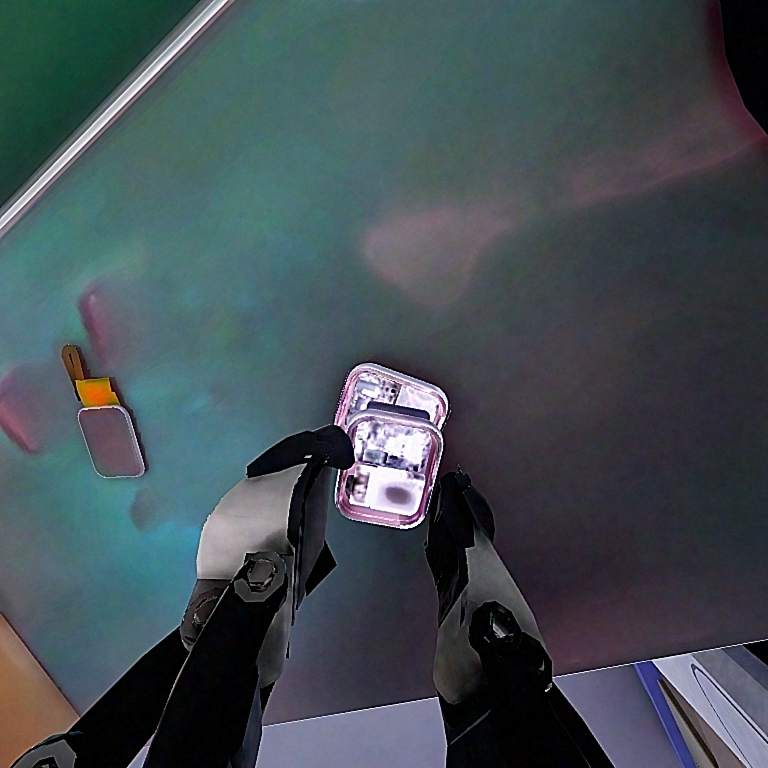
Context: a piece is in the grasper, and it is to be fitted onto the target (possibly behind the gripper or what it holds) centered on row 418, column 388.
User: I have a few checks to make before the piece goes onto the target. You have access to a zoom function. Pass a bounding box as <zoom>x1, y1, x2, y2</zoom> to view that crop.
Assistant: <zoom>220, 290, 530, 600</zoom>
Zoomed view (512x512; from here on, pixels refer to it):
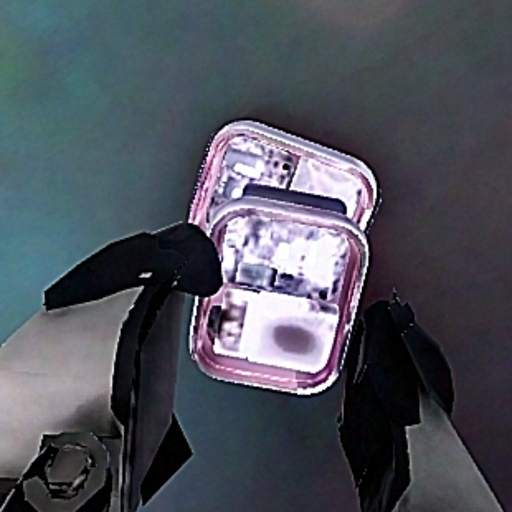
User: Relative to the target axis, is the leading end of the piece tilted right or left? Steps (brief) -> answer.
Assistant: Leading end at [276, 280]
10 mm back along its center line: [276, 300]
If it were straight, that would be at [270, 299]
The difference has a component of 5.8 px right
At about 4.24 px/mm, that's 5.8 / 4.24 = 1.4 mm
Its back end leans asin(1.4 / 10) = 8° that way, so its leading end points left
Answer: Left
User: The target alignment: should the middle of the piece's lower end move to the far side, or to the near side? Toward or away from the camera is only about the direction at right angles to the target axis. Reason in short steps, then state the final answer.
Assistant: Leading end at [276, 280], target at [277, 212]
Gap along the axis ≈ 4.0 mm
Pushed straight on, it lands at [279, 273]
Its miss has a component of 55.6 px to the far side
Scale that way ≈ 3.52 px/mm
Offset = 55.6 / 3.52 = 15.8 mm
Answer: Near side
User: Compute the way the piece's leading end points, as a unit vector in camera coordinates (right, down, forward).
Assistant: [0.02, -0.21, 0.98]
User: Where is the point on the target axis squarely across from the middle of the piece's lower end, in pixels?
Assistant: [275, 217]
